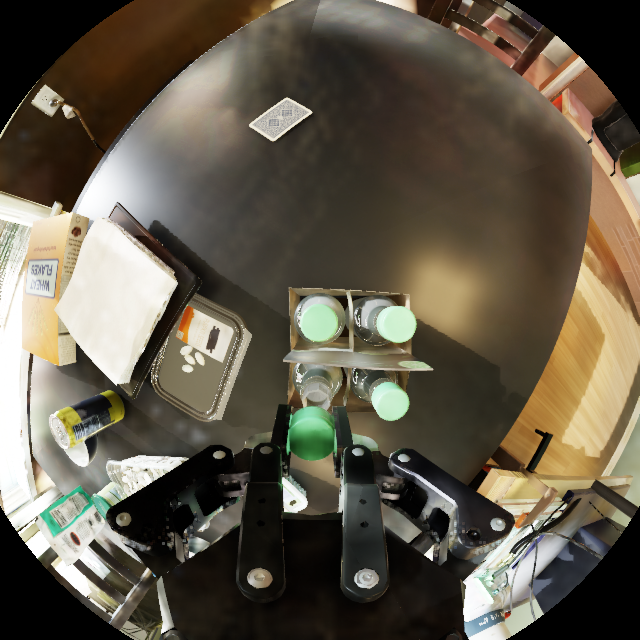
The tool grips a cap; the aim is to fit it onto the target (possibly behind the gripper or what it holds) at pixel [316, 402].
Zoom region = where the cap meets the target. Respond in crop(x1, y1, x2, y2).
crop(270, 360, 370, 460)
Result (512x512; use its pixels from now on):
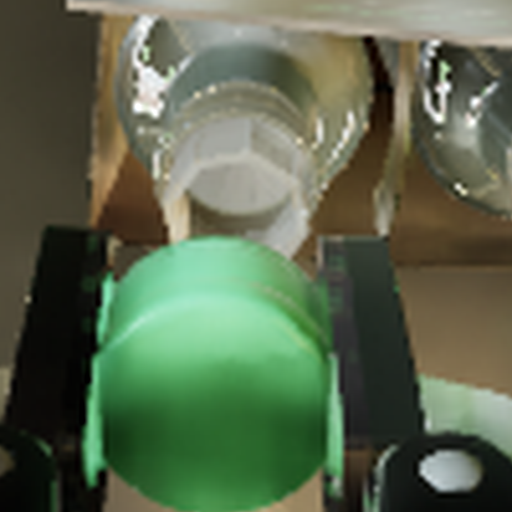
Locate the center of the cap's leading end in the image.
(216, 340)
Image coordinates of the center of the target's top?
(236, 218)
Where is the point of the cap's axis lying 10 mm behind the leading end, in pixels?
(215, 377)
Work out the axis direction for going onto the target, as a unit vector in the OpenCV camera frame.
[0.00, -0.04, 1.00]
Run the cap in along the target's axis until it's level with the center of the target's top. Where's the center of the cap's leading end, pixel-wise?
(225, 217)
